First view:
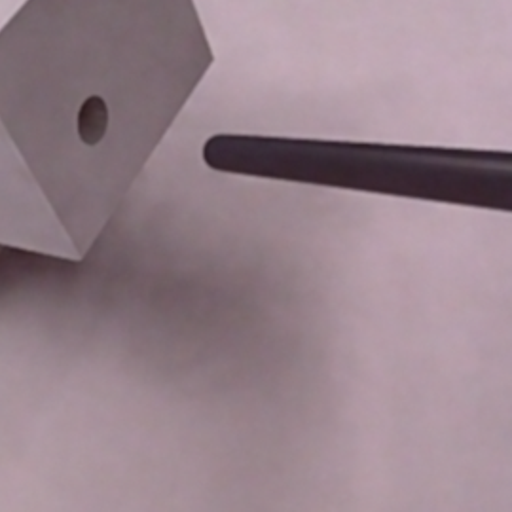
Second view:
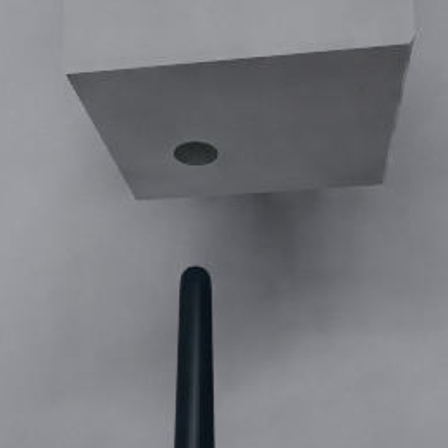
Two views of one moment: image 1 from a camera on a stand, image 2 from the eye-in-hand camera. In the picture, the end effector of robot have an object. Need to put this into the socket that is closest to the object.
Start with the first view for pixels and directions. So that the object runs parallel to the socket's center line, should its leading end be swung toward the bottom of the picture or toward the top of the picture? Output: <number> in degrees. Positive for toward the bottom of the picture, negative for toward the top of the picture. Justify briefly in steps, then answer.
Leading end at (206, 151)
30 mm back along its center line: (460, 176)
If it were straight, that would be at (461, 185)
The difference has a component of 8.9 px toward the top of the picture
At about 10.01 px/mm, that's 8.9 / 10.01 = 0.9 mm
Its back end leans asin(0.9 / 30) = 2° that way, so its leading end points toward the bottom of the picture
Answer: -2
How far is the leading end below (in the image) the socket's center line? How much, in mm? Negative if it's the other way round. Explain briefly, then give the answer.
Leading end at (206, 151), socket at (93, 120)
Gap along the axis ≈ 15.8 mm
Pushed straight in, it lands at (98, 136)
Its miss has a component of 15.5 px toward the bottom of the picture
Scale that way ≈ 8.01 px/mm
Offset = 15.5 / 8.01 = 1.9 mm
Answer: 1.9
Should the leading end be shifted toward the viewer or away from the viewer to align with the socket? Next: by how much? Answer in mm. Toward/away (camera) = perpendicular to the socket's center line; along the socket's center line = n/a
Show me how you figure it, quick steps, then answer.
The first view: leading end at (206, 151), socket at (93, 120)
The second view: leading end at (195, 267), socket at (195, 154)
Let g be the gap along the axis, d the offset away from the first view's camera, and s the offset downward in the first view
s ≈ 1.9 mm
In the first view it looks 13.5 mm out along the axis: 0.79 g + 0.61 d - 0.01 s = 13.5
In the second view it looks 0.0 mm across the axis (right is positive): 0.79 d - 0.62 s = 0.0
Solving: g = 16.0 mm, d = 1.5 mm
Answer: 1.5 mm toward
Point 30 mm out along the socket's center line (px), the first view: (314, 147)
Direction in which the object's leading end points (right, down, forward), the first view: [-0.84, -0.07, 0.54]
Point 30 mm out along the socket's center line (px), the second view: (195, 361)
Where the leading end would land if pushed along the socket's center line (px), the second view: (195, 163)
